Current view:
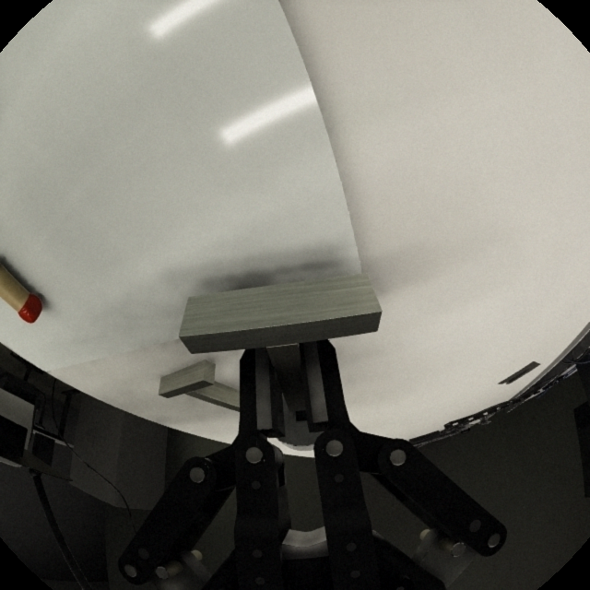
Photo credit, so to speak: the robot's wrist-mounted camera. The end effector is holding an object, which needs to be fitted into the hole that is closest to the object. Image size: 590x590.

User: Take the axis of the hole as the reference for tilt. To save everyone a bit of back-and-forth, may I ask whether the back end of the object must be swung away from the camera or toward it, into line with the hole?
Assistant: Toward

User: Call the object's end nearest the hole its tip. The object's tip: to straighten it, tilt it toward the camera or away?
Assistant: Away, by 4.5°.
